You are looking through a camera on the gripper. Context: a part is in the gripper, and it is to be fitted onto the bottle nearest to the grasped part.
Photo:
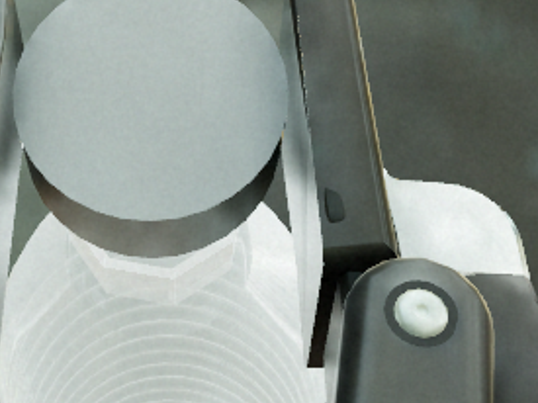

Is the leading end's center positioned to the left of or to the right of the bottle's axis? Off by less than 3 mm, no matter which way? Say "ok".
ok
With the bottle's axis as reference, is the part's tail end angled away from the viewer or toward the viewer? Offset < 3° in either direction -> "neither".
Toward
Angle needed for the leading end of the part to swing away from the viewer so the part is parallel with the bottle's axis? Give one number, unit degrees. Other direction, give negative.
-7
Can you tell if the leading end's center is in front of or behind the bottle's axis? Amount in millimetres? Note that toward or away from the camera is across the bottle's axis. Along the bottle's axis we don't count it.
6 mm in front
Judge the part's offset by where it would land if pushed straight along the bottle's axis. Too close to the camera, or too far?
Too close.
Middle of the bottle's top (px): (154, 196)
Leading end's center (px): (151, 136)
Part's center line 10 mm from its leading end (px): (150, 98)
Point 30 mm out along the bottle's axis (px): (148, 75)
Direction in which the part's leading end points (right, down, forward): [0.05, 0.46, 0.89]
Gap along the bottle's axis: 26 mm
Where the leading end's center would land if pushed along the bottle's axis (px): (157, 233)
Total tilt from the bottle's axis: 7°
